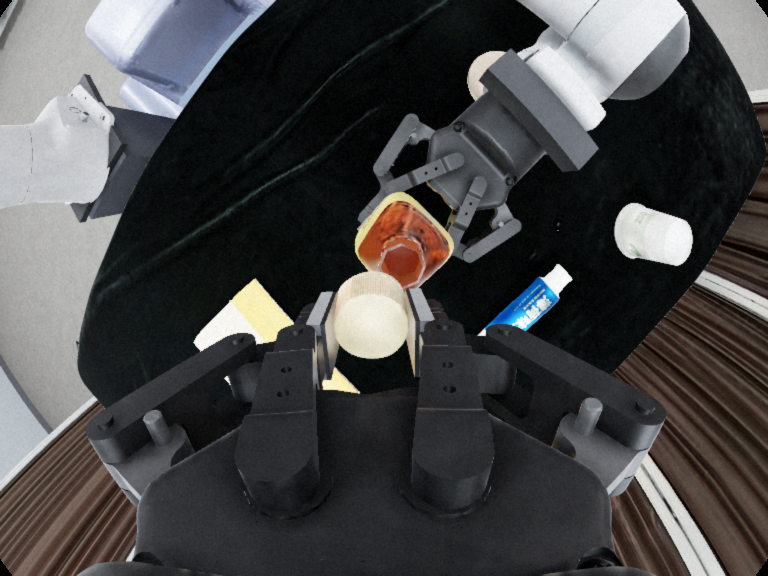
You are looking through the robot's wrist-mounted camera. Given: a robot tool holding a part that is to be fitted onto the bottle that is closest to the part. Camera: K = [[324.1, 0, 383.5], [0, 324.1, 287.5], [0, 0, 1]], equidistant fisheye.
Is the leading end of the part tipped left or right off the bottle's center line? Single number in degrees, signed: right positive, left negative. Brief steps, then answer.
Leading end at (371, 301)
20 mm back along its center line: (370, 322)
If it were straight, that would be at (366, 318)
The difference has a component of 5.0 px right
At about 2.5 px/mm, that's 5.0 / 2.5 = 2.0 mm
Its tail end leans asin(2.0 / 20) = 6° that way, so its leading end points left
Answer: -6
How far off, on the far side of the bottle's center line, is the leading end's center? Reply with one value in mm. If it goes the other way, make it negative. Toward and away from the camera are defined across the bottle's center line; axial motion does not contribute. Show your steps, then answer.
Leading end at (371, 301), bottle at (401, 266)
Gap along the axis ≈ 23.0 mm
Pushed straight on, it lands at (375, 286)
Its miss has a component of 24.1 px farther from the camera
Scale that way ≈ 1.86 px/mm
Offset = 24.1 / 1.86 = 13.0 mm
Answer: 13.0
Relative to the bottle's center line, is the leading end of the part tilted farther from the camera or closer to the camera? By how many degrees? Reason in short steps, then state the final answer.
If it were straight, the part would be seen about 20° from end-on
It's seen about 25° from end-on
Its tail end leans 25 - 20 = 5° farther from the camera, so its leading end points closer to the camera
Answer: 5° closer
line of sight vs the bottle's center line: 13°
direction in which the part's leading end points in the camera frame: [-0.03, -0.38, 0.93]
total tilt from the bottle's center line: 7°
